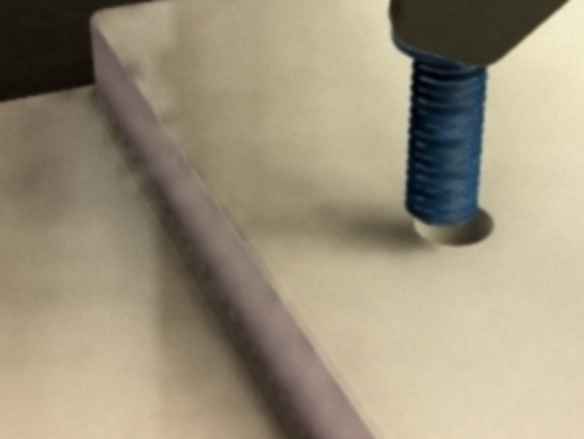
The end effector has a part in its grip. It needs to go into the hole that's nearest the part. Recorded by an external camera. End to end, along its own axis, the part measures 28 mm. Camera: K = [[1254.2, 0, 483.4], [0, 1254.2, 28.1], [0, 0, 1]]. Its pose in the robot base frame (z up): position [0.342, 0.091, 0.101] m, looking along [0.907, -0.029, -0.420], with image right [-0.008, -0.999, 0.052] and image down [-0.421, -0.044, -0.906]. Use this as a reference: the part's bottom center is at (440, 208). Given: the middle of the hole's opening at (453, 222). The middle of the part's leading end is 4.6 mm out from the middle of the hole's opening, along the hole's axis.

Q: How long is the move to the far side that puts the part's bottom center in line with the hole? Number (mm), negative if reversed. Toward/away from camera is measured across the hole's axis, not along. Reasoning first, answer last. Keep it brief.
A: Bottom at (440, 208), hole at (453, 222)
Gap along the axis ≈ 4.6 mm
Pushed straight in, it lands at (439, 243)
Its miss has a component of 21.5 px to the near side
Scale that way ≈ 4.99 px/mm
Offset = 21.5 / 4.99 = 4.3 mm
So: 4.3
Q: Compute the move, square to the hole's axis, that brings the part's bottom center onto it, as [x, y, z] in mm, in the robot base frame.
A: [4.3, -1.6, 0.0]
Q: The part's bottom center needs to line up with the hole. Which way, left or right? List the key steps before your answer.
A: Bottom at (440, 208), hole at (453, 222)
Gap along the axis ≈ 4.6 mm
Pushed straight in, it lands at (439, 243)
Its miss has a component of 13.4 px left
Scale that way ≈ 8.77 px/mm
Offset = 13.4 / 8.77 = 1.5 mm
So: right
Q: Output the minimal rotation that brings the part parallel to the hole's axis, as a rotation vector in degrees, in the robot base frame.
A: [-1, -1, 0]
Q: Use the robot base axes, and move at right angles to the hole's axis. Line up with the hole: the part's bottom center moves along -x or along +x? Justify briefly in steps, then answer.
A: Move right ≈ 1.5 mm, along [-0.01, -1.00, 0.00]
Move to the far side ≈ 4.3 mm, along [1.00, -0.01, 0.00]
x: 1.5 × -0.01 + 4.3 × 1.0 = 4.3 mm
So: +x
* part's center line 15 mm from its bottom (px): (448, 87)
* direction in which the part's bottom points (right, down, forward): [-0.07, 0.91, 0.40]
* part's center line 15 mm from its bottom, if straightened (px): (446, 88)
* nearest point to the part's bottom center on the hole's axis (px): (455, 188)
